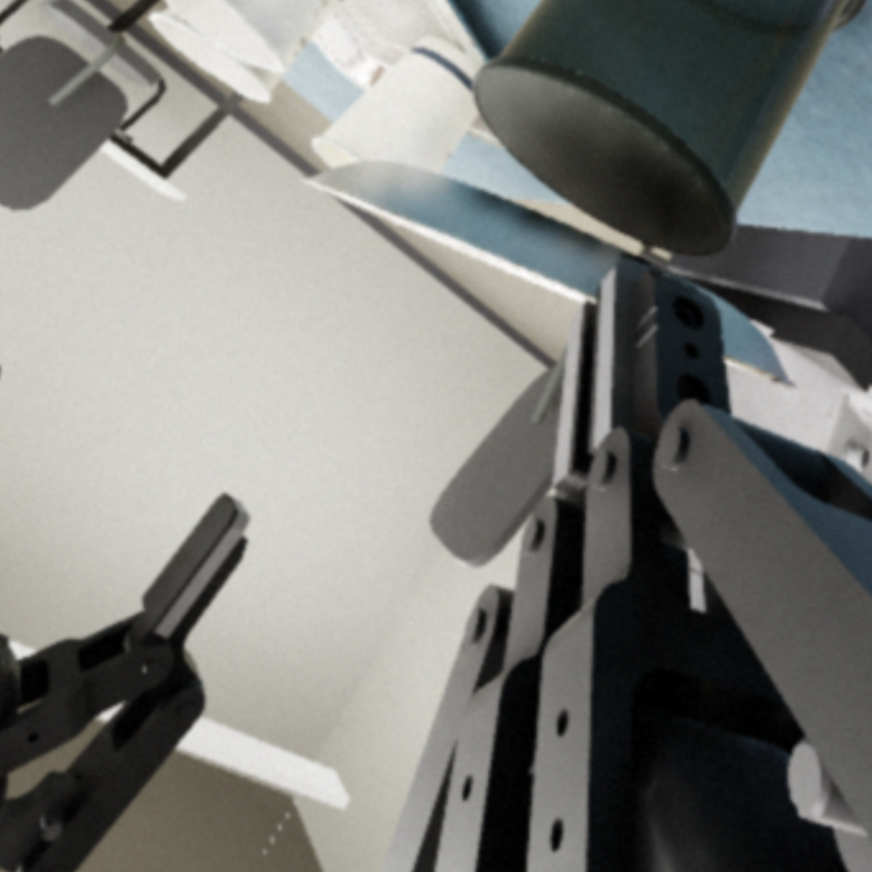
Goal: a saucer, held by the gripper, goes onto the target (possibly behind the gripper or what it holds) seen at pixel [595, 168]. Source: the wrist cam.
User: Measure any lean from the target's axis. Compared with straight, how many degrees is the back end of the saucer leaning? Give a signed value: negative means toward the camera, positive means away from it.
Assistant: +10°

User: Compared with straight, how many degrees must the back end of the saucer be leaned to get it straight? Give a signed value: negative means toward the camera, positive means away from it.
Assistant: -10°

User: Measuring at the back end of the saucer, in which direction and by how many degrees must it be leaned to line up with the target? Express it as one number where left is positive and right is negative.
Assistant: +10°

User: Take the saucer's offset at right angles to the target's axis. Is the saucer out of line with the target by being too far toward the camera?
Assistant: No

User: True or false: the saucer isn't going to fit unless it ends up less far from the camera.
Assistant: True

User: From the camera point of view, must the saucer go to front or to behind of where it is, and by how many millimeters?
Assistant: To front, 9 mm

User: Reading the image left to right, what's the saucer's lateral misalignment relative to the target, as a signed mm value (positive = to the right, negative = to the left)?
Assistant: +4 mm

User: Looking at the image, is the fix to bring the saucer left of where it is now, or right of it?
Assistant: The fix is to bring it left.

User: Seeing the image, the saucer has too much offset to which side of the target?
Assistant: The right
